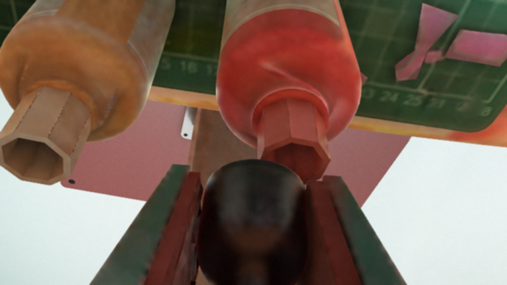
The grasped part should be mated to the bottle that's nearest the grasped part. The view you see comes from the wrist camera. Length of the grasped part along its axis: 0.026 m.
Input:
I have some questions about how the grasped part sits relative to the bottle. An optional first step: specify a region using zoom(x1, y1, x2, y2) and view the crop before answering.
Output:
zoom(130, 25, 390, 285)
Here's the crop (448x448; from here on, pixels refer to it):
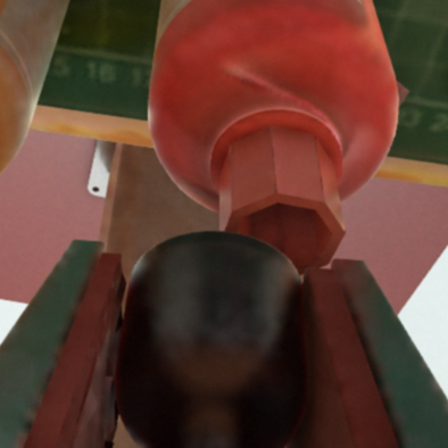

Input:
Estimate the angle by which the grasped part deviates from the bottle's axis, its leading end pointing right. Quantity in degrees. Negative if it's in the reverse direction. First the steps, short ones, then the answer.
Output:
Leading end at (215, 289)
10 mm back along its center line: (212, 365)
If it were straight, that would be at (215, 366)
The difference has a component of 2.6 px left
At about 9.92 px/mm, that's 2.6 / 9.92 = 0.3 mm
Its tail end leans asin(0.3 / 10) = 2° that way, so its leading end points right
Answer: 2

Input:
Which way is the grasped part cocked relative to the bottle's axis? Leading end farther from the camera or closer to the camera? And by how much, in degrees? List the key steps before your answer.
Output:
Leading end at (215, 289)
10 mm back along its center line: (212, 365)
If it were straight, that would be at (215, 366)
The difference has a component of 0.8 px closer to the camera
At about 5.75 px/mm, that's 0.8 / 5.75 = 0.1 mm
Its tail end leans asin(0.1 / 10) = 1° that way, so its leading end points farther from the camera
Answer: 1° farther

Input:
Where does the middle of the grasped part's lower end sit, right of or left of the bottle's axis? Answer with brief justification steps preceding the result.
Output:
Leading end at (215, 289), bottle at (282, 239)
Gap along the axis ≈ 7.8 mm
Pushed straight on, it lands at (215, 239)
Its miss has a component of 66.2 px left
Scale that way ≈ 8.47 px/mm
Offset = 66.2 / 8.47 = 7.8 mm
Answer: Left

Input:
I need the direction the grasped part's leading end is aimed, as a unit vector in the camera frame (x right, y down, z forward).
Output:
[0.04, -0.67, 0.74]

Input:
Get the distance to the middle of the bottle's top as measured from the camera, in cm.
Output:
8.7 cm

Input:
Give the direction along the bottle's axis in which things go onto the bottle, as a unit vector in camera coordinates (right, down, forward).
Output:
[0.01, -0.68, 0.73]

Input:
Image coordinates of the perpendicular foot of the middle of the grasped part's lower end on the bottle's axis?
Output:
(286, 289)
